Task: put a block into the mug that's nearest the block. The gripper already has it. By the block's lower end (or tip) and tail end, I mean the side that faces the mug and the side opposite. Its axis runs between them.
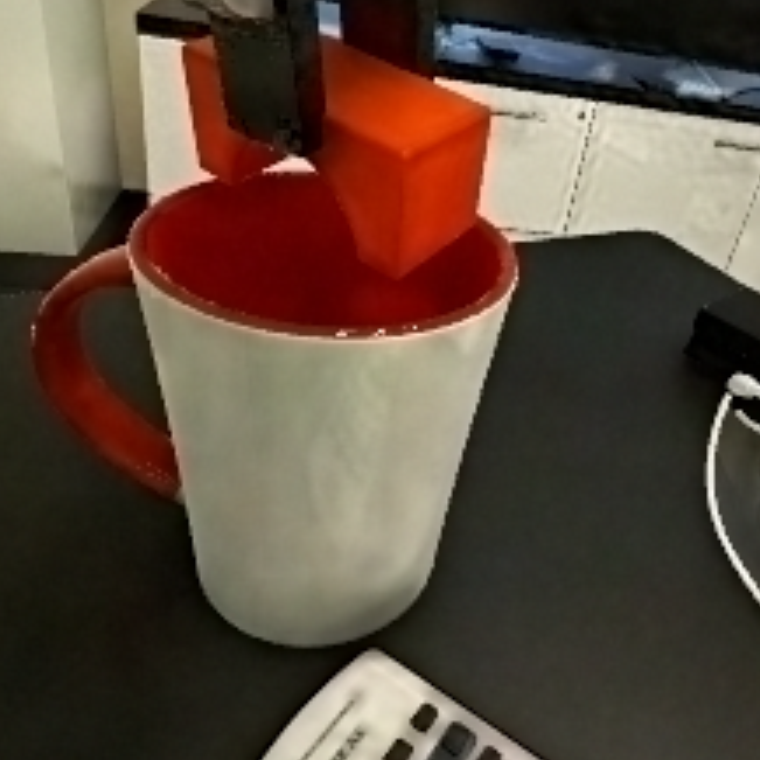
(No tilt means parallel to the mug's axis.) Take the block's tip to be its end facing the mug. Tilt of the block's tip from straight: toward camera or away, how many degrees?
Away, 11°

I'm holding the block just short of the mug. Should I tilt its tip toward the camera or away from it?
Toward the camera.

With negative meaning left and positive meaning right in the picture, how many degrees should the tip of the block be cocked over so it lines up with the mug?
-3°
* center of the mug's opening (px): (335, 234)
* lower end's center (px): (336, 198)
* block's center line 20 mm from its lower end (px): (336, 119)
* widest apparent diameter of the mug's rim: 360 px
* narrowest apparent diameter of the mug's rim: 150 px
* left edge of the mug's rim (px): (149, 220)
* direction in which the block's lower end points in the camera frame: [-0.14, 0.72, 0.68]
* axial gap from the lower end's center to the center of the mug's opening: 9.6 mm
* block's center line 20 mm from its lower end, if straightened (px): (340, 113)
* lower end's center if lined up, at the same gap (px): (337, 197)
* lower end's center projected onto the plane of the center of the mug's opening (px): (335, 235)
